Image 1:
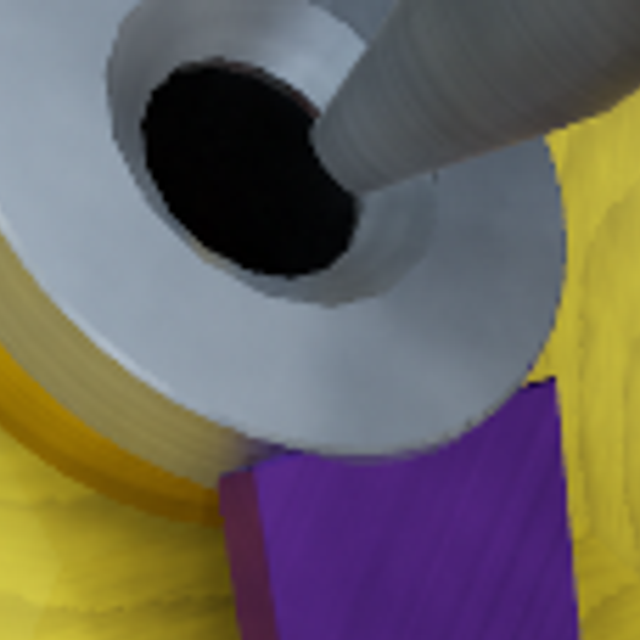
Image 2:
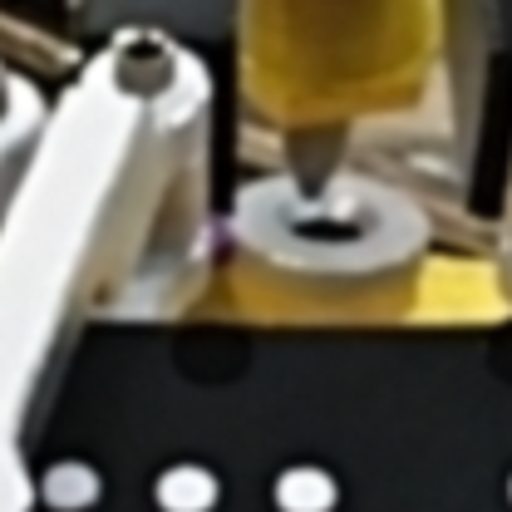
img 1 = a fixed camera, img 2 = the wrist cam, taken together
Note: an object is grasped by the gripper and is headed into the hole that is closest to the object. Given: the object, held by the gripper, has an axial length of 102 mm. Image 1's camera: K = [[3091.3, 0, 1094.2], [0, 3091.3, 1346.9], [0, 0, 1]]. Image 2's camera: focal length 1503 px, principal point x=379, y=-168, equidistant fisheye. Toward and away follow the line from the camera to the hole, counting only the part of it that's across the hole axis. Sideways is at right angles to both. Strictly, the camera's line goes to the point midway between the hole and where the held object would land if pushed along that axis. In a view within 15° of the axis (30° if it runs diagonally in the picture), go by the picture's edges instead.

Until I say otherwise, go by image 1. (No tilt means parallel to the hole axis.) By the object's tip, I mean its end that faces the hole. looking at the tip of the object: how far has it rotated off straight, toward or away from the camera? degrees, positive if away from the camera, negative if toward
-22.3°

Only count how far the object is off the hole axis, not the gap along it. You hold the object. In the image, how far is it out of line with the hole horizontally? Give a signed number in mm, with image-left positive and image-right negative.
-2.5 mm

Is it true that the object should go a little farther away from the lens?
Yes

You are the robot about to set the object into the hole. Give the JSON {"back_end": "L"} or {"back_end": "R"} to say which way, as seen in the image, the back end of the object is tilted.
{"back_end": "R"}
